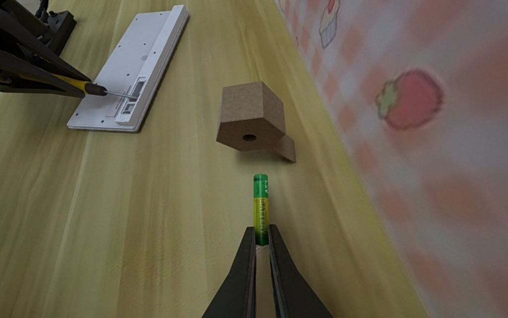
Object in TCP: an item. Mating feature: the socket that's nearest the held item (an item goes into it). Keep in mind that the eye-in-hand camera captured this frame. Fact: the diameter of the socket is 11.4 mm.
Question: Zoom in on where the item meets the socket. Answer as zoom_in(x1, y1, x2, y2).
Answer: zoom_in(220, 90, 340, 210)
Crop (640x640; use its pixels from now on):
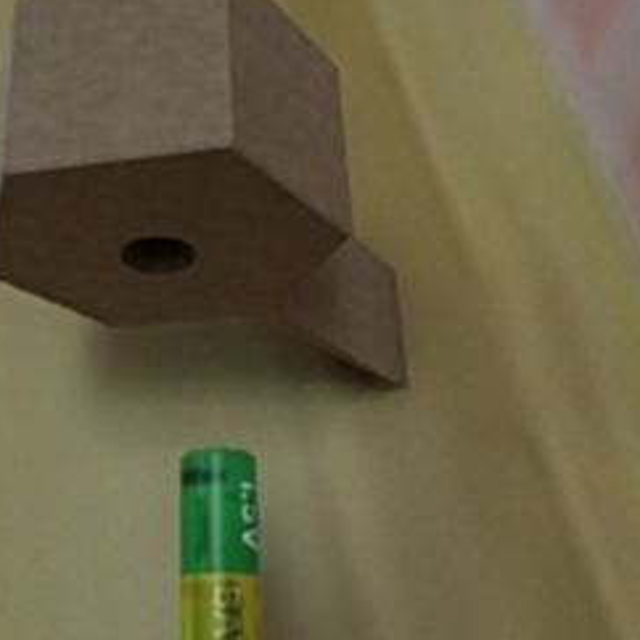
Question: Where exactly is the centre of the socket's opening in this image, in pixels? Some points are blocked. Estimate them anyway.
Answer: [158, 256]
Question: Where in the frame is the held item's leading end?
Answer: [217, 455]
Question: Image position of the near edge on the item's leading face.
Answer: [219, 446]
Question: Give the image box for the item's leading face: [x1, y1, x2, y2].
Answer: [179, 446, 256, 464]
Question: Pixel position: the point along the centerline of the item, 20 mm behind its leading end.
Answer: [220, 609]
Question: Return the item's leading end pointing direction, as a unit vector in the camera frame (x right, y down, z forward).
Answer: [0.00, -0.94, 0.34]
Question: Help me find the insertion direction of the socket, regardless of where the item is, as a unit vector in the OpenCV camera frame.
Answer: [-0.01, -0.94, 0.35]
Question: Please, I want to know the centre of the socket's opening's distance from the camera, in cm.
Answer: 11.8 cm
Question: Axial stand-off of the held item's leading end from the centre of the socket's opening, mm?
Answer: 29.8 mm
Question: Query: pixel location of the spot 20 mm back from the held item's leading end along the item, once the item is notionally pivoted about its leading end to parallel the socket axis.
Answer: [221, 609]
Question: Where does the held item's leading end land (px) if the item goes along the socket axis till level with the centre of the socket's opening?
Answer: [213, 260]
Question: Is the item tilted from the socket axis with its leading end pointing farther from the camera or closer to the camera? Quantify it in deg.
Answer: closer, 0.6 deg
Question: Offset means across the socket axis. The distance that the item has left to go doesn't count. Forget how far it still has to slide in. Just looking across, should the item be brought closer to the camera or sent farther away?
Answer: closer
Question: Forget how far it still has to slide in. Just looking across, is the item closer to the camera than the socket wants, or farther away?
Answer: farther away
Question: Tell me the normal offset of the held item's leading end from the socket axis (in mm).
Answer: 8.2 mm
